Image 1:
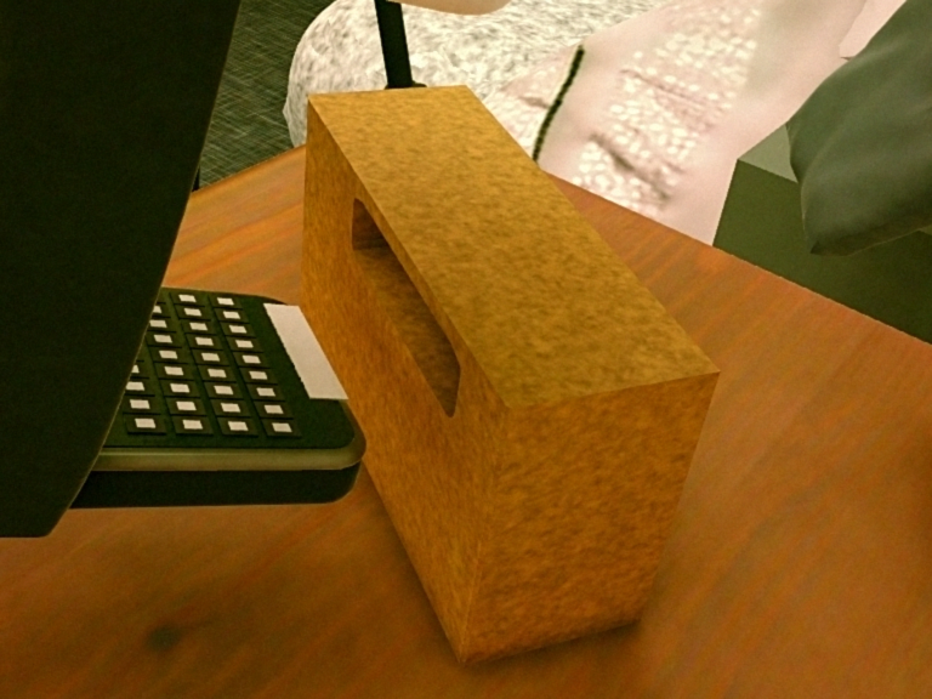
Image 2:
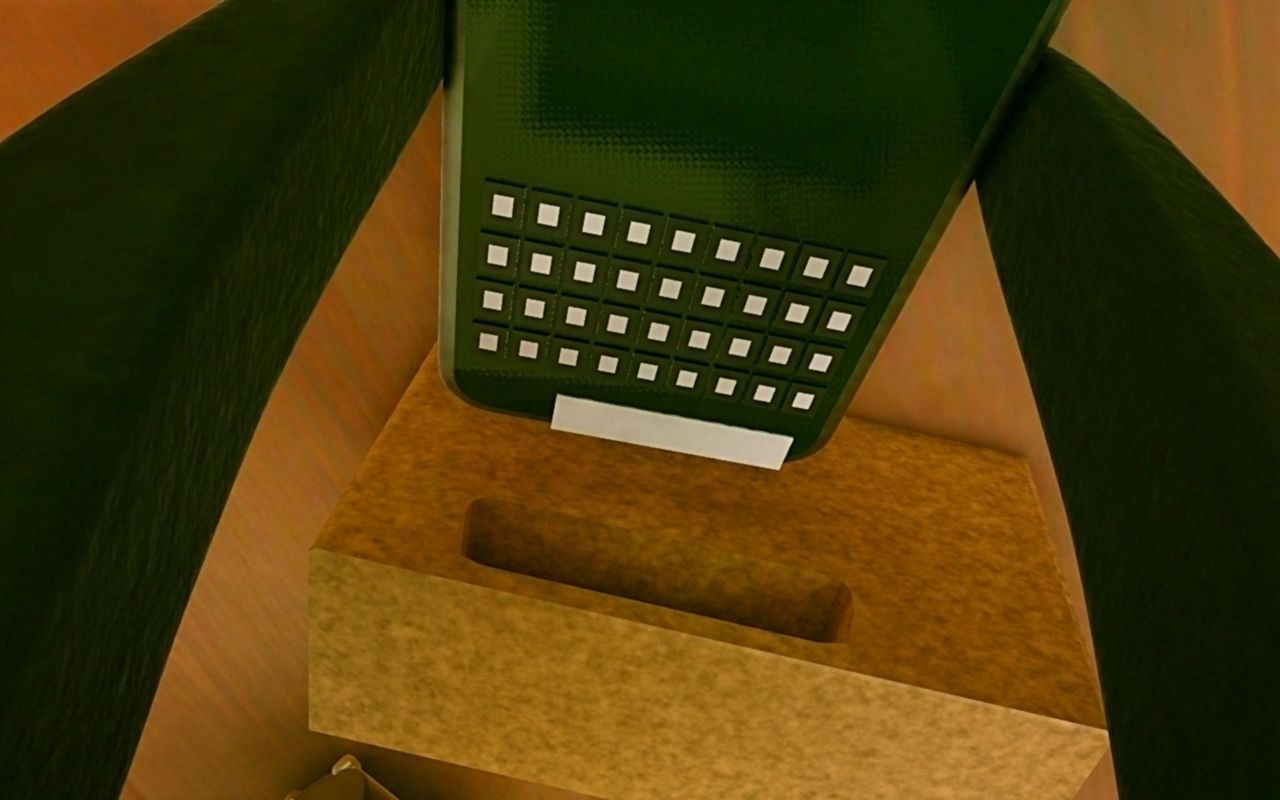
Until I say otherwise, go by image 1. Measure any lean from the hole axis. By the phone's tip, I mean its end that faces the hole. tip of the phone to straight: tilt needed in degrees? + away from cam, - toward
-7°

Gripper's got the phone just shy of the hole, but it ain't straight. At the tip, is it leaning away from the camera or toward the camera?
Away

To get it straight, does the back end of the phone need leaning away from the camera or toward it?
Away from the camera

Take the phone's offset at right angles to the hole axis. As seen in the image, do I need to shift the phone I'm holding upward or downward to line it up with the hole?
upward

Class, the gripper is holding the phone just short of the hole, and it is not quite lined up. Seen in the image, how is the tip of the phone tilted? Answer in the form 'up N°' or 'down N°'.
down 10°

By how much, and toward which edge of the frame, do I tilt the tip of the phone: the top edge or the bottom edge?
10° toward the top edge

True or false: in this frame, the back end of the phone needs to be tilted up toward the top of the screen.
False

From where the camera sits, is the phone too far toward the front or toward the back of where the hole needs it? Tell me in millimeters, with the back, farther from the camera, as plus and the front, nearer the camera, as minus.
+1.8 mm

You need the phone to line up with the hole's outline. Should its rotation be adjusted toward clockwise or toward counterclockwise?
It should be adjusted toward clockwise.

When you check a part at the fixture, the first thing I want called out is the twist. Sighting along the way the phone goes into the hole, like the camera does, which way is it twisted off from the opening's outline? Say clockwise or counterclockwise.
counterclockwise

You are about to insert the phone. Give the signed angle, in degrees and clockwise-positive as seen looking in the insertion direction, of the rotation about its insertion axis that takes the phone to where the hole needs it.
+5°
